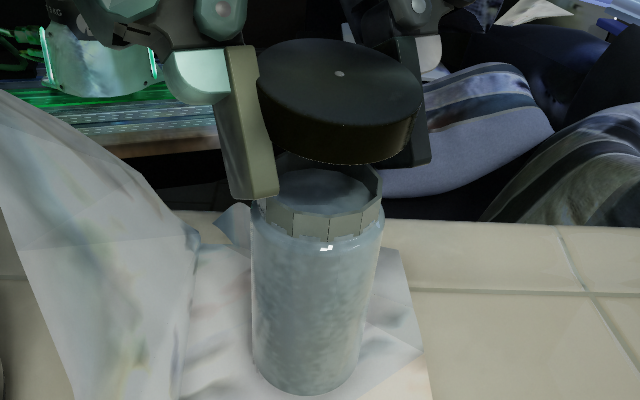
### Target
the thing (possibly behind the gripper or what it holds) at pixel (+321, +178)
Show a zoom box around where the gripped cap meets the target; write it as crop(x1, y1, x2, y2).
crop(240, 40, 480, 280)
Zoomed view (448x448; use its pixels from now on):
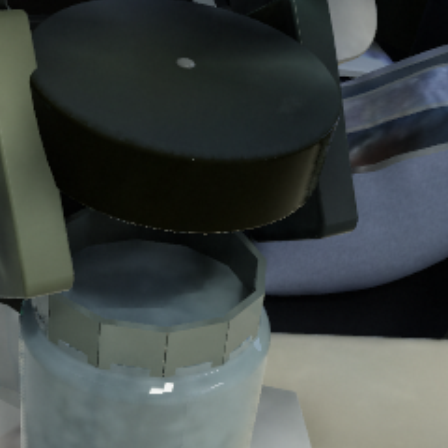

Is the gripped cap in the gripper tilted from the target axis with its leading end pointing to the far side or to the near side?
far side

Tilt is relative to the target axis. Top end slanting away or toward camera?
toward
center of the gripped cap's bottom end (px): (170, 140)
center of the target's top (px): (151, 259)
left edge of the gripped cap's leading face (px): (20, 116)
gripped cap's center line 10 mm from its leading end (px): (182, 79)
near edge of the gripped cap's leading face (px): (161, 232)
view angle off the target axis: 57.2 degrees
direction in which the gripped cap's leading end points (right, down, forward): [-0.15, 0.73, 0.66]
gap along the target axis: 21.8 mm
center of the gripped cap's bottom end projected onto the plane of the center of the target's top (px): (158, 264)
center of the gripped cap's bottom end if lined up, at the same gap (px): (162, 135)
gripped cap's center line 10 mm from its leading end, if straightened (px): (177, 75)
